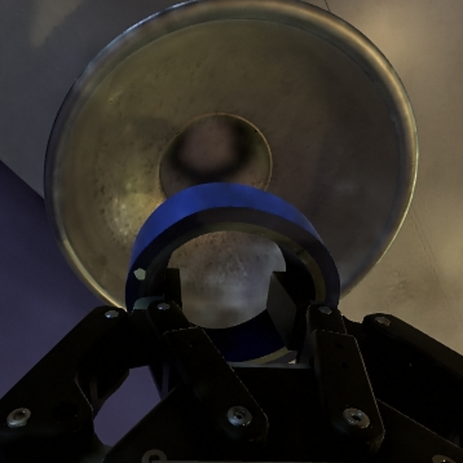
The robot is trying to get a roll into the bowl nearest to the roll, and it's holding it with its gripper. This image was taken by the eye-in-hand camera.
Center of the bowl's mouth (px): (221, 224)
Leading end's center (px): (223, 275)
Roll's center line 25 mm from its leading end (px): (227, 306)
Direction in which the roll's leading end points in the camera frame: [0.06, -0.56, 0.83]
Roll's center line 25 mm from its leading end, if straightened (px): (228, 310)
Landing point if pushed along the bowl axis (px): (219, 240)
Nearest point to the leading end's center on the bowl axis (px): (226, 259)
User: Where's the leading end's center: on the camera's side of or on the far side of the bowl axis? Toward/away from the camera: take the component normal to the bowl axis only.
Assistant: Far side
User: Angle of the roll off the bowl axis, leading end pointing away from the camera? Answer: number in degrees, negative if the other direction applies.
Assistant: 5
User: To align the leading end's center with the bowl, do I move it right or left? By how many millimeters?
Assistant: Right, 2.2 mm
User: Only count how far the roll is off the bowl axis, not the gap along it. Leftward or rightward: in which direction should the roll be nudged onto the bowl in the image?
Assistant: Rightward
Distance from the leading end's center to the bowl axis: 10.2 mm
